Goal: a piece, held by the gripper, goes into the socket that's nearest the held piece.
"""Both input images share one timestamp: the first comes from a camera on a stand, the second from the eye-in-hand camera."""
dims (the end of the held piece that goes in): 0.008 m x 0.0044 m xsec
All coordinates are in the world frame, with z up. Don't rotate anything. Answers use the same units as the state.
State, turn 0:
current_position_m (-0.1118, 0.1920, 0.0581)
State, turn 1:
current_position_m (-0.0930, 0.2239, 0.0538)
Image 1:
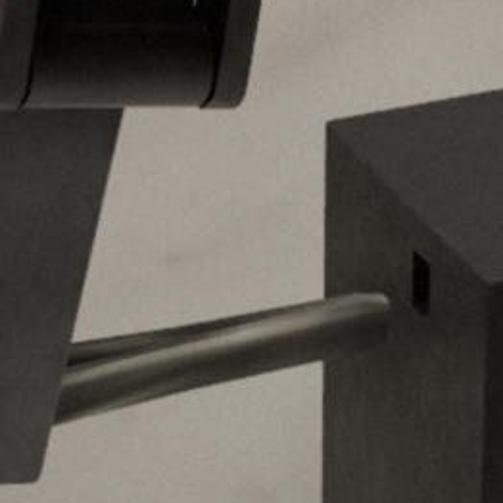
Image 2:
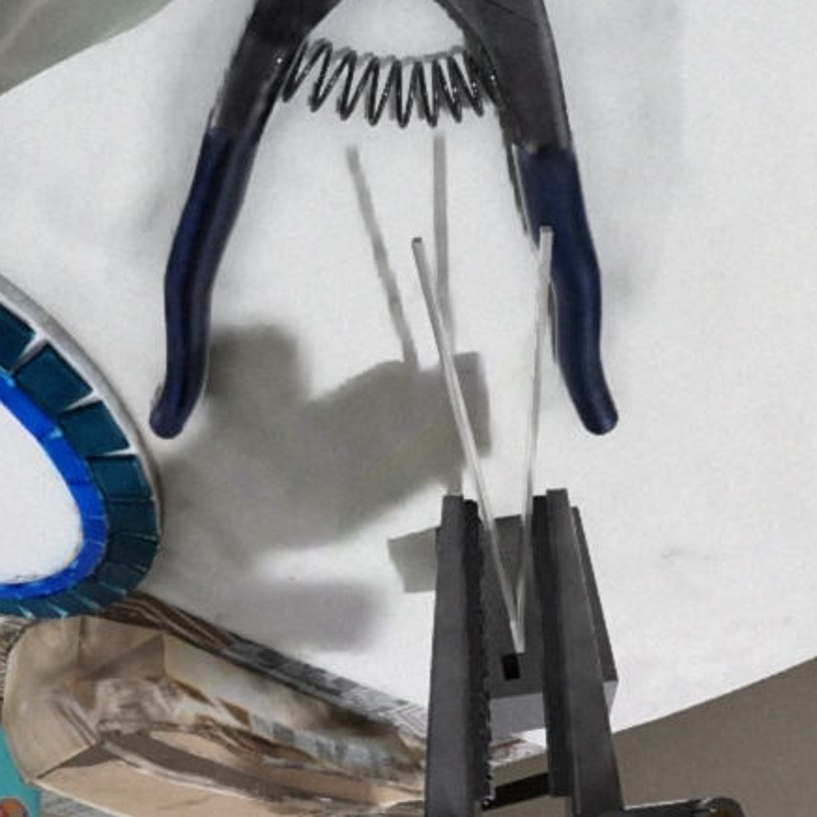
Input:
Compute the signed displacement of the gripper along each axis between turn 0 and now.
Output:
(0.0188, 0.0319, -0.0043)
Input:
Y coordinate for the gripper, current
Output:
0.2239 m
